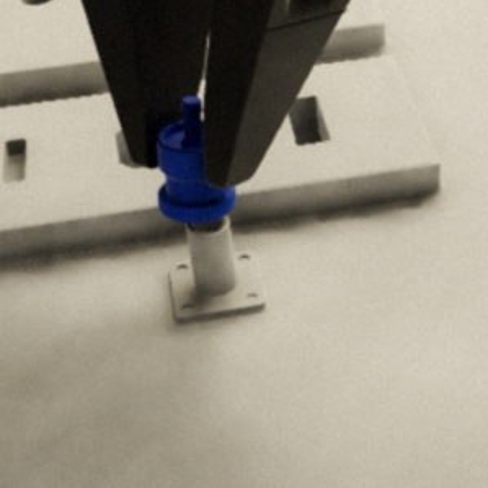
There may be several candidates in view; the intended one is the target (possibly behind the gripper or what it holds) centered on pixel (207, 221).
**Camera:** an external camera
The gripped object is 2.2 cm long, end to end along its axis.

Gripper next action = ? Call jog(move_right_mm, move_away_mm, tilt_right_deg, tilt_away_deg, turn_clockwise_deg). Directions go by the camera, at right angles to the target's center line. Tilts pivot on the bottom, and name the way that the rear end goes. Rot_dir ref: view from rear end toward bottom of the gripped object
jog(1.4, -1.0, -4, -6, 0)
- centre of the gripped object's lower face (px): [197, 205]
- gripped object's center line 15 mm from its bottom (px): [193, 134]
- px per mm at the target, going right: 5.3
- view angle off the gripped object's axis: 60°
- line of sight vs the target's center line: 54°
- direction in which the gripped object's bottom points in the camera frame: [-0.03, 0.89, 0.46]
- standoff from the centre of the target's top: 3.4 mm
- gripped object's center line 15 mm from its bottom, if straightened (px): [187, 139]
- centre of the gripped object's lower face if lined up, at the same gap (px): [205, 207]
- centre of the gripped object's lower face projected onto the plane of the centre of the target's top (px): [199, 219]
